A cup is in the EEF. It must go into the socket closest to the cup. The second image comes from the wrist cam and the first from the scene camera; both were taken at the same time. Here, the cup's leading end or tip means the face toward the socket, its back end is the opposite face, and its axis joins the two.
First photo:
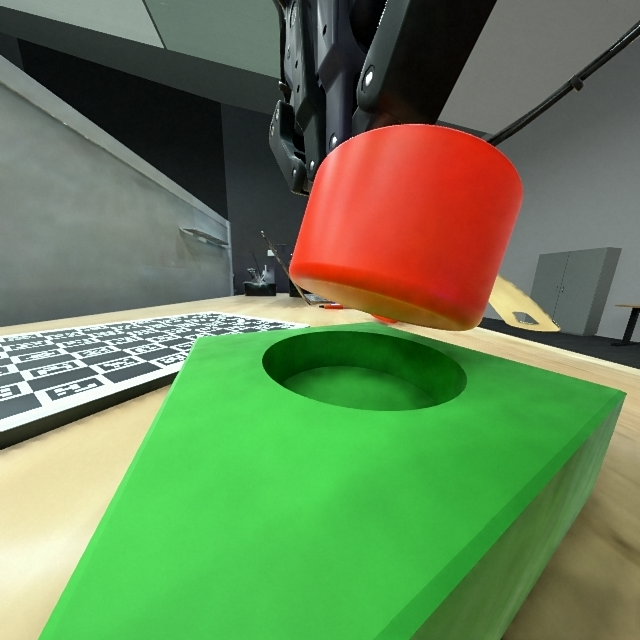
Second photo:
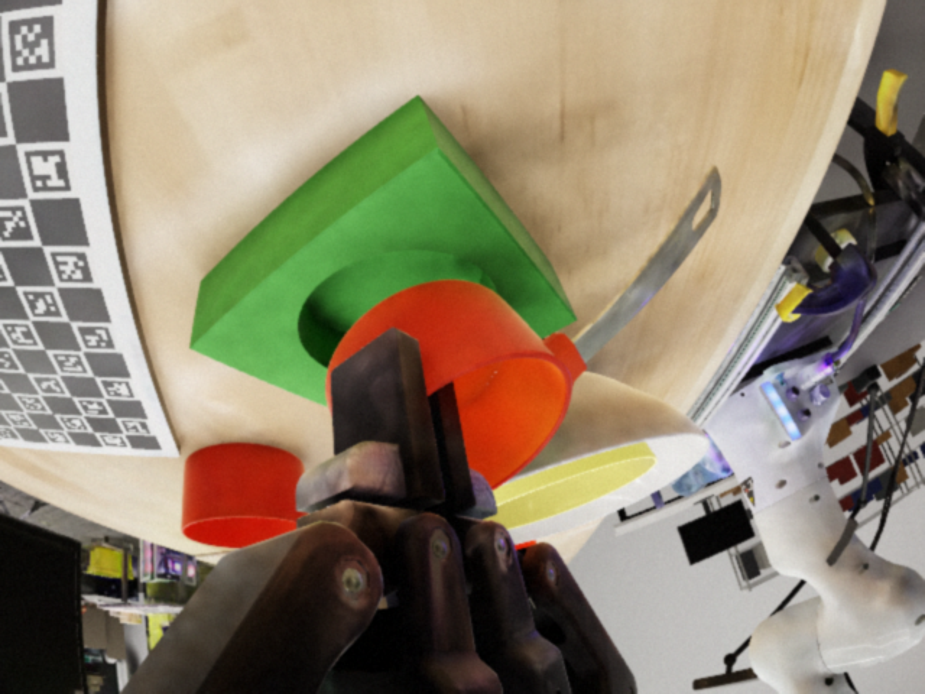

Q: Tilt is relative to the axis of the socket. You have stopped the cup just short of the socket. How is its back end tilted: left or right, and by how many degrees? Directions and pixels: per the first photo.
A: Right, 14°
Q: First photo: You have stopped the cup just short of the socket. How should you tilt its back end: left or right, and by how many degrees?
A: Left, 14°
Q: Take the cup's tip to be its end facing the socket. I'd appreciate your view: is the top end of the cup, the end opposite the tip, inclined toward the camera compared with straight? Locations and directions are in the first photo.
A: No
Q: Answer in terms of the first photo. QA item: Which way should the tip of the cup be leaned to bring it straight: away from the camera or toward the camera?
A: The tip should be leaned 13° away from the camera.
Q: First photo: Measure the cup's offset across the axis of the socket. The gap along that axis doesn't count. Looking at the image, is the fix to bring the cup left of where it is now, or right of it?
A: The fix is to bring it left.
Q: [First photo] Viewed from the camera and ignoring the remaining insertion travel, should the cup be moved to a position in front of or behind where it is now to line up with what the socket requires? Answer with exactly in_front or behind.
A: in_front
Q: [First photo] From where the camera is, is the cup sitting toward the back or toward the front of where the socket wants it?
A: back
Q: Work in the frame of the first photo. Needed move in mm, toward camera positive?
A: 2.0 mm
